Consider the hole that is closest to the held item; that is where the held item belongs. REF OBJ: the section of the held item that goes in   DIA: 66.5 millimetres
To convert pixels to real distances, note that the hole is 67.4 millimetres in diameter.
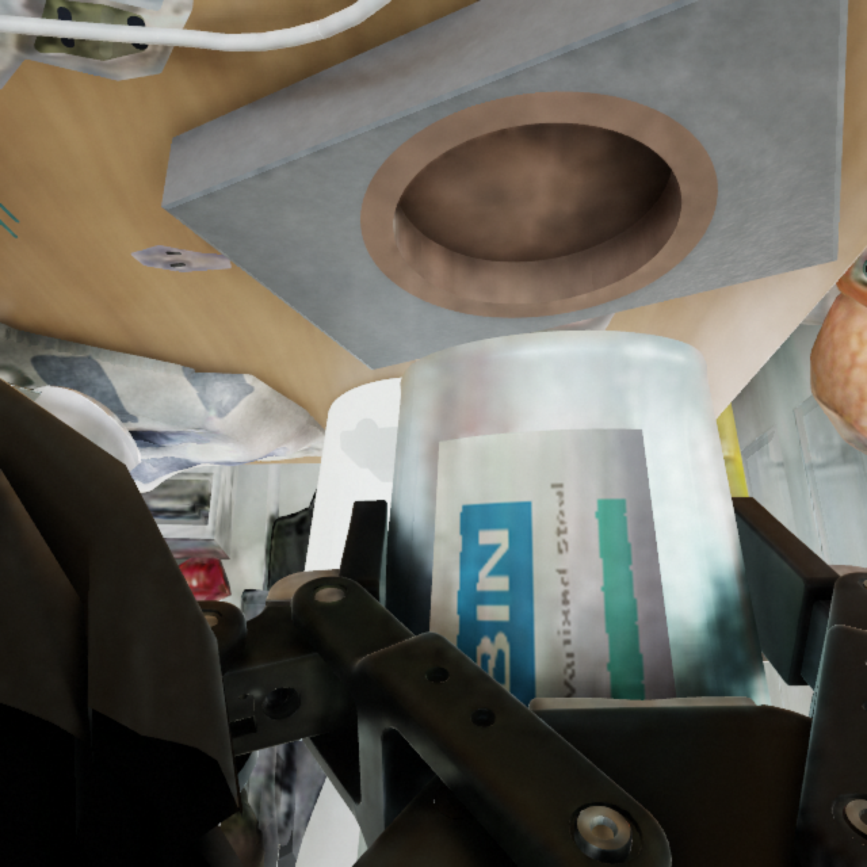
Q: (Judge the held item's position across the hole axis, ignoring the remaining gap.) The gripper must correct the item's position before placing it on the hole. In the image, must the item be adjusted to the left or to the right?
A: To the left
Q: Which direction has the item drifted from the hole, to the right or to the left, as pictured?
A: It has drifted to the right.
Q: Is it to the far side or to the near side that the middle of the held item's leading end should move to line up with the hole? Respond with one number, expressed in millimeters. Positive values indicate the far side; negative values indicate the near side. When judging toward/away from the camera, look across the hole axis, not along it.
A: 1
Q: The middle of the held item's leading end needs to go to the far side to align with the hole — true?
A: Yes
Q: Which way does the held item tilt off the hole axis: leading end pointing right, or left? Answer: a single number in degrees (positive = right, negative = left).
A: 1
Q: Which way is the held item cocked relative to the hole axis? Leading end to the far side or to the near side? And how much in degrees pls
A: 11 degrees to the near side
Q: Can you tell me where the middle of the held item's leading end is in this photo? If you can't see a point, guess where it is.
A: (548, 376)
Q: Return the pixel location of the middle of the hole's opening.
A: (534, 229)
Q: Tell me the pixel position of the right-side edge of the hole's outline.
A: (680, 213)
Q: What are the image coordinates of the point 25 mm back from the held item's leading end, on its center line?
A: (554, 490)
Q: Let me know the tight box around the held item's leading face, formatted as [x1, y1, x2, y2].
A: [400, 328, 705, 407]
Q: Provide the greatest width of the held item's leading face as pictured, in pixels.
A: 306
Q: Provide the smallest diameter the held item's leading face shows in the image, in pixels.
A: 76
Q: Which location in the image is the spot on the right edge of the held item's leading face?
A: (704, 366)
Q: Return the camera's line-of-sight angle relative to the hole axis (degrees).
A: 53
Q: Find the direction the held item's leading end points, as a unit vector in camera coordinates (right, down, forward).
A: [-0.02, -0.98, 0.18]
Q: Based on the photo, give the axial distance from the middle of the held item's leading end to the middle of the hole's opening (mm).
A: 39
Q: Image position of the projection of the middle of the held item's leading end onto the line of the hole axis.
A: (544, 378)
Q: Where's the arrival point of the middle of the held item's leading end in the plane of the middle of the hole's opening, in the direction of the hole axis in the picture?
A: (538, 227)
